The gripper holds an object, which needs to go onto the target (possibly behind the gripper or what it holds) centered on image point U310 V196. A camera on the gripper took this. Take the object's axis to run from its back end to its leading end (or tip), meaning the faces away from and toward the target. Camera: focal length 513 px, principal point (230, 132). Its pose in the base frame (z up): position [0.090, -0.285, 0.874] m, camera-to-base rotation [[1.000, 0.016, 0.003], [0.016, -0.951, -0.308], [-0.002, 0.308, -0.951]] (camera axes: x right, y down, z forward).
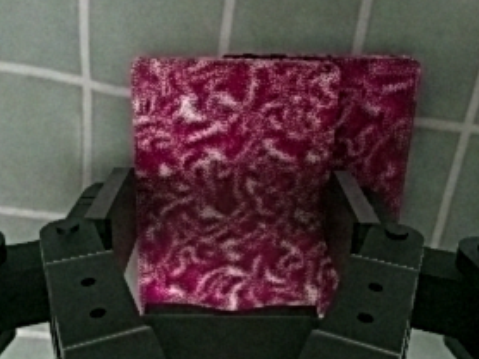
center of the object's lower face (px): (231, 201)
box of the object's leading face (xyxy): [131, 56, 330, 323]
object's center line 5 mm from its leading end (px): (231, 208)
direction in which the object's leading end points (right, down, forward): [0.00, -0.29, 0.96]
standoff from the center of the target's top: 4 mm
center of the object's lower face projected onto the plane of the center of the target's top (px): (231, 196)

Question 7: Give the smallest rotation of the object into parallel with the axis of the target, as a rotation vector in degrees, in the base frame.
[1, 0, 0]

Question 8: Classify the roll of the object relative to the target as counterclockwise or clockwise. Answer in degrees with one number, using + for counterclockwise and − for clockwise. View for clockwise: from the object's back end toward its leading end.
0

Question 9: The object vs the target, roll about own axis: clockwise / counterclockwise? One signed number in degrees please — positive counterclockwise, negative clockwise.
0

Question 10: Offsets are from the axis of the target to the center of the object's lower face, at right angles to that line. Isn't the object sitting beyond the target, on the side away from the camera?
No

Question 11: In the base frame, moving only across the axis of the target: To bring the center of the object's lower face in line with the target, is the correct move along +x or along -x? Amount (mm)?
25 mm +x

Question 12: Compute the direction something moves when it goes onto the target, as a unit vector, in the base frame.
[0.00, 0.00, -1.00]

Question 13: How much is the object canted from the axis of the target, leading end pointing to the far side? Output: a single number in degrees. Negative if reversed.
1

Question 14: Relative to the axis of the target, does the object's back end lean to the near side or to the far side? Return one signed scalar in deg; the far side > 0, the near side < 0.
-1
